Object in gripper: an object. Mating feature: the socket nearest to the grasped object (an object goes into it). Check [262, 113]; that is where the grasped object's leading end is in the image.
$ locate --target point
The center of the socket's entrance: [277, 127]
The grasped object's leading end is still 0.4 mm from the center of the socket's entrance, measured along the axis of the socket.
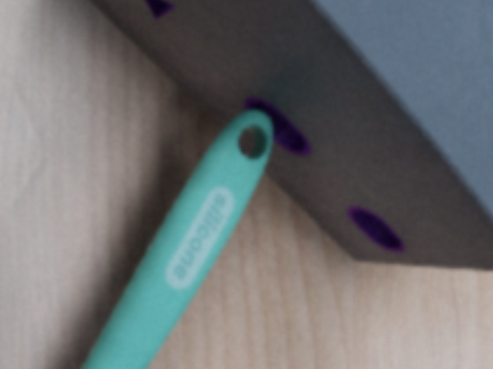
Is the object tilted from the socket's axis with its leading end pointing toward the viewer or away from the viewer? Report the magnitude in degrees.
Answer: toward, 7 degrees

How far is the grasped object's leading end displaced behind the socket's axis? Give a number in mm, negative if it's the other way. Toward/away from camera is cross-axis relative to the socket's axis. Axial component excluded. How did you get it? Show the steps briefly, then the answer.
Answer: Leading end at [262, 113], socket at [277, 127]
Gap along the axis ≈ 0.4 mm
Pushed straight in, it lands at [263, 112]
Its miss has a component of 4.2 px toward the viewer
Scale that way ≈ 1.95 px/mm
Offset = 4.2 / 1.95 = 2.2 mm
Answer: -2.2

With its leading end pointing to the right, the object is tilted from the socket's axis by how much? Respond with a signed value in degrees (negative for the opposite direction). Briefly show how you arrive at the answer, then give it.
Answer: Leading end at [262, 113]
50 mm back along its center line: [152, 305]
If it were straight, that would be at [134, 292]
The difference has a component of 21.9 px to the right
At about 4.77 px/mm, that's 21.9 / 4.77 = 4.6 mm
Its rear end leans asin(4.6 / 50) = 5° that way, so its leading end points to the left
Answer: -5

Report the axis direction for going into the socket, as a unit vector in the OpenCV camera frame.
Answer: [0.57, -0.72, 0.39]

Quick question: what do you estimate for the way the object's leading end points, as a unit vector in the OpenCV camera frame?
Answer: [0.50, -0.81, 0.29]
